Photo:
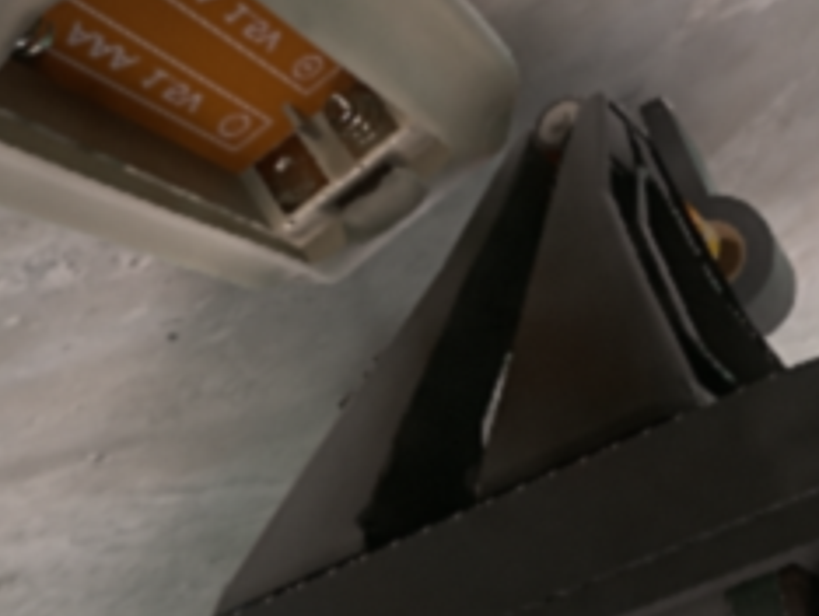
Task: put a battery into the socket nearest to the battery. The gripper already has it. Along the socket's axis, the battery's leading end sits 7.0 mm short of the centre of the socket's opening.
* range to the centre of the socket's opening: 19.4 cm
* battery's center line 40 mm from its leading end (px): (572, 133)
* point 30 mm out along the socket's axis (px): (673, 211)
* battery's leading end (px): (695, 253)
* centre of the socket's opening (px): (711, 254)
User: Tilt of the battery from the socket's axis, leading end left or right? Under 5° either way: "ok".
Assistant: right
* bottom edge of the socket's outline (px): (711, 284)
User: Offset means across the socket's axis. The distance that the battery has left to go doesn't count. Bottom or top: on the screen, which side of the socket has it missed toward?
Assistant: bottom
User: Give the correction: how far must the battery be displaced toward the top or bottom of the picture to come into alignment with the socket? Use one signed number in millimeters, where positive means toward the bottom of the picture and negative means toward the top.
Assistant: -1.4 mm
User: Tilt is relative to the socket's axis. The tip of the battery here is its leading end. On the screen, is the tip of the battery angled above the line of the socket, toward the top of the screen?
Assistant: No
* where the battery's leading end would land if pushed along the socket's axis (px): (703, 262)
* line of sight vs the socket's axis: 18°
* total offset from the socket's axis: 2.1 mm
